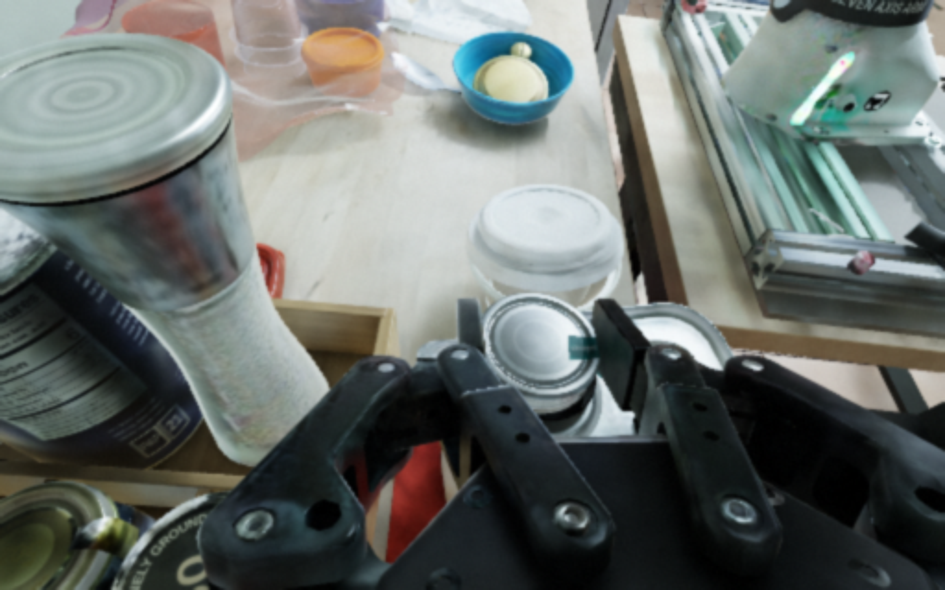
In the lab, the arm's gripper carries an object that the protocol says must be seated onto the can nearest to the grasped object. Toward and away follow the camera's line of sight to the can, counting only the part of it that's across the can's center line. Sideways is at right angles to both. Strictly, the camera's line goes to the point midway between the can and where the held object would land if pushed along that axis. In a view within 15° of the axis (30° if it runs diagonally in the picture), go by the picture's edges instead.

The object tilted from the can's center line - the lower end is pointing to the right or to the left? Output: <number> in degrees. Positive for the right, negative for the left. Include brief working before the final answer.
Lower end at [531, 360]
10 mm back along its center line: [537, 344]
If it were straight, that would be at [536, 345]
The difference has a component of 0.0 px to the right
At about 2.96 px/mm, that's 0.0 / 2.96 = 0.0 mm
Its top leans asin(0.0 / 10) = 0° that way
Final answer: 0

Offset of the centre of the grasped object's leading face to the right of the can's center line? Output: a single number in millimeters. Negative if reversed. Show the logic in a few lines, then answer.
Lower end at [531, 360], can at [544, 370]
Gap along the axis ≈ 3.0 mm
Pushed straight on, it lands at [530, 364]
Its miss has a component of 15.5 px to the left
Scale that way ≈ 2.8 px/mm
Offset = 15.5 / 2.8 = 5.5 mm
Final answer: -5.5

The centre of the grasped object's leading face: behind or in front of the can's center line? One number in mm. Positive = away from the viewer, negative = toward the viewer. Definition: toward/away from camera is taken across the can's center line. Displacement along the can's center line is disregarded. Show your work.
Lower end at [531, 360], can at [544, 370]
Gap along the axis ≈ 3.0 mm
Pushed straight on, it lands at [530, 364]
Its miss has a component of 0.4 px away from the viewer
Scale that way ≈ 2.37 px/mm
Offset = 0.4 / 2.37 = 0.2 mm
Final answer: 0.2
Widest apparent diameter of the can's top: 108 px
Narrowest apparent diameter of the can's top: 91 px
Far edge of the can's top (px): [559, 330]
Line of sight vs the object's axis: 34°
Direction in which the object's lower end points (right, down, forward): [-0.10, 0.63, 0.77]
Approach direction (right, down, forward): [-0.08, 0.60, 0.79]
